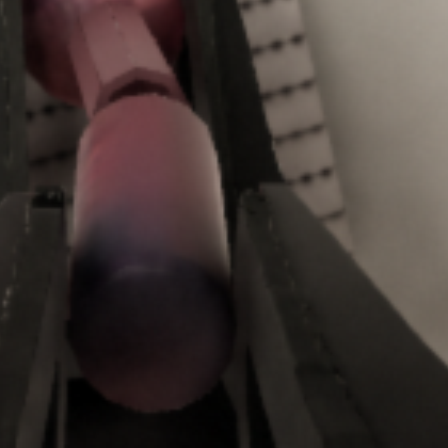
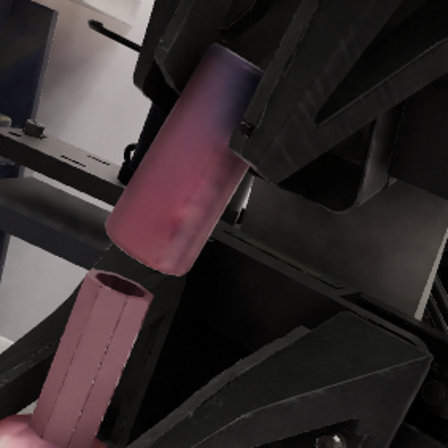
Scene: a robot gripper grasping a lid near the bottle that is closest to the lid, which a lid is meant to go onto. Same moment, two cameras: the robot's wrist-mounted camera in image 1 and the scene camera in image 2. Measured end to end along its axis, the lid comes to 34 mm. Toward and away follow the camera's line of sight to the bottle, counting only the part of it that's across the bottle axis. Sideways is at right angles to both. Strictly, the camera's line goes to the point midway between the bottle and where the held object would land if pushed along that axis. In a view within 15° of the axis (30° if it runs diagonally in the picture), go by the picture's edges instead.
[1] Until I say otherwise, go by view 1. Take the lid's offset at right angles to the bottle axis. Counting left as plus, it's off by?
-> 1.4 mm
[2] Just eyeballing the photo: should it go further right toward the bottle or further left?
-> It should go further right.
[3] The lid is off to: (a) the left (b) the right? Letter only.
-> a
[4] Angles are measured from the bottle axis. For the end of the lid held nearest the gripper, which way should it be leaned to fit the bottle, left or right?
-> right
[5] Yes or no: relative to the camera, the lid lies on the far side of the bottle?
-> Yes
